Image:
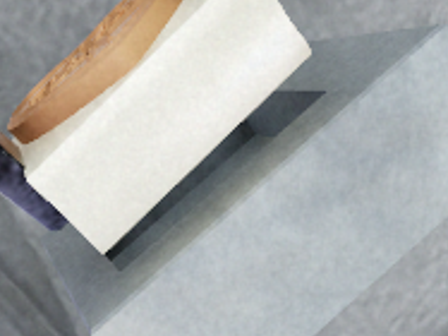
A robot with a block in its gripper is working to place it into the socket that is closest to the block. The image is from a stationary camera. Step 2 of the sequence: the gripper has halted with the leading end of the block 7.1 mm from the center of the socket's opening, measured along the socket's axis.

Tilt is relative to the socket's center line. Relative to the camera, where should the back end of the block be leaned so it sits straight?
Away from the camera

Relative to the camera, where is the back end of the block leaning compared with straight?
Toward the camera

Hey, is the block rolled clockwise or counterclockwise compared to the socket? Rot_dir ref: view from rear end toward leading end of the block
Clockwise

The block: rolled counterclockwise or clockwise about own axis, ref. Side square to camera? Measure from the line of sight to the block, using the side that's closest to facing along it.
Counterclockwise

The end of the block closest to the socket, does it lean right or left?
It leans right.

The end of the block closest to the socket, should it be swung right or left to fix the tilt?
It should be swung left.

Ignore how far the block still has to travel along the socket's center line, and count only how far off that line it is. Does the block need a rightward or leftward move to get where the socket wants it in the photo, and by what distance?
Leftward, 1.2 mm

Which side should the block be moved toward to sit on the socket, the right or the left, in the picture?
left

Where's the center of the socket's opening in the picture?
(183, 166)

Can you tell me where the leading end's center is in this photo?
(170, 138)

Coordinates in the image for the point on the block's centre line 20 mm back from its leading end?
(102, 52)

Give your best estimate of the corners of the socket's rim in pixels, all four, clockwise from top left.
(76, 222), (228, 89), (328, 90), (120, 272)

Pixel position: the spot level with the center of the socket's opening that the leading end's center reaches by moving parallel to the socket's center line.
(190, 166)

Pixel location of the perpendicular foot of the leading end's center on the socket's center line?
(163, 138)

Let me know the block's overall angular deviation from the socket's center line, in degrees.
4°
